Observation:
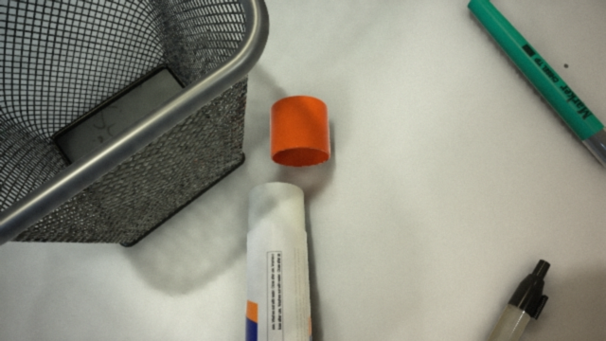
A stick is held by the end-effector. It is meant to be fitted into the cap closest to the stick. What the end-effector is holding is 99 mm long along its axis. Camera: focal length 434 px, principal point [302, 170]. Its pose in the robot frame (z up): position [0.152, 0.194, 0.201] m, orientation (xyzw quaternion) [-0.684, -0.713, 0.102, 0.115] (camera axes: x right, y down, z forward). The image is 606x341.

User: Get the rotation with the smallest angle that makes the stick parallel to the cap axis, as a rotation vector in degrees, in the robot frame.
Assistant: [-1, 12, 0]
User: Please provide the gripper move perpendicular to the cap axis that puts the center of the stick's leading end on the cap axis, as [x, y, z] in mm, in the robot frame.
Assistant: [-0.8, 11.4, 5.0]
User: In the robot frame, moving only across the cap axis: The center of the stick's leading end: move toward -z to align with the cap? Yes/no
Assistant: no
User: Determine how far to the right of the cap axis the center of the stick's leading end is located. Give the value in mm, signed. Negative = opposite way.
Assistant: -11.4
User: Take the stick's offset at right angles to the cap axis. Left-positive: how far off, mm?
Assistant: 11.4 mm
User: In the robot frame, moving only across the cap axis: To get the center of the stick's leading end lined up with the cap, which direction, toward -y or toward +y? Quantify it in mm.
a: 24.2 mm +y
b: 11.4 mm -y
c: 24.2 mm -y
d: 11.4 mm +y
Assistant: d
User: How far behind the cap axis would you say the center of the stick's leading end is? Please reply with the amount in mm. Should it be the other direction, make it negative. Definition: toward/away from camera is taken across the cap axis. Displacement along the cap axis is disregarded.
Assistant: 5.0
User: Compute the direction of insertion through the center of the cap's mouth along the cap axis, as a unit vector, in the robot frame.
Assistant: [-1.00, -0.07, 0.00]
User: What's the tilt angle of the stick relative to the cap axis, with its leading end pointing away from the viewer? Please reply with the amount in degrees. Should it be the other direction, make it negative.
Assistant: 12
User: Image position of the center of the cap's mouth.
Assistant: [300, 157]
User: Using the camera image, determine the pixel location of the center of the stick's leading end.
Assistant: [276, 195]
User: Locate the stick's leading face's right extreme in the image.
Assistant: [303, 194]
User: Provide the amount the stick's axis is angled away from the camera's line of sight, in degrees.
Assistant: 64°
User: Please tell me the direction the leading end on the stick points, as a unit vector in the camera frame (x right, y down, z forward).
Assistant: [-0.04, -0.87, 0.49]
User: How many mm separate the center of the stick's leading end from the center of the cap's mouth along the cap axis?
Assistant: 16.0 mm
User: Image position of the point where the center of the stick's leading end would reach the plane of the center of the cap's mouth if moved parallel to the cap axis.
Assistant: [275, 161]
